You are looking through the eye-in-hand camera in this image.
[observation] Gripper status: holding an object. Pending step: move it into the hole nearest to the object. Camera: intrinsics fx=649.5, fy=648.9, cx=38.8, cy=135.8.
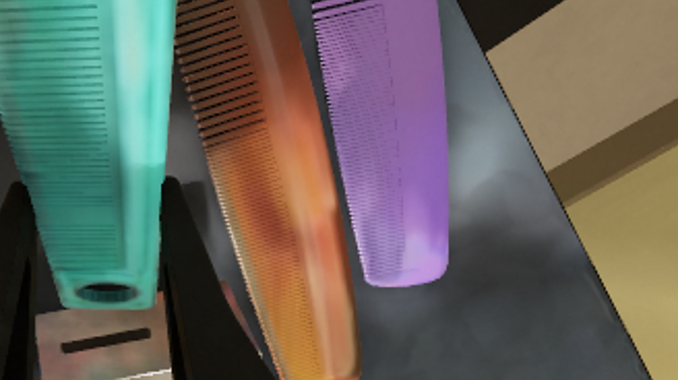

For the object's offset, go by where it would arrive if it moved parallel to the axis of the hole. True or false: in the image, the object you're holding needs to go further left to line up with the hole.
True

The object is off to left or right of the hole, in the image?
Right

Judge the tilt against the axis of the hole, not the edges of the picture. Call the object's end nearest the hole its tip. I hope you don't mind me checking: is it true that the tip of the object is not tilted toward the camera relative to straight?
Yes

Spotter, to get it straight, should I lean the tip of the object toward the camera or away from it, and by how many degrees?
Toward the camera, 26°

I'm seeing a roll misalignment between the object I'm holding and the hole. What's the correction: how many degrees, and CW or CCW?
12° CCW

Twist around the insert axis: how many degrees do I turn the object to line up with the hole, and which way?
12°, counterclockwise

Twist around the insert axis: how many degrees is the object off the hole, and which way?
12°, clockwise
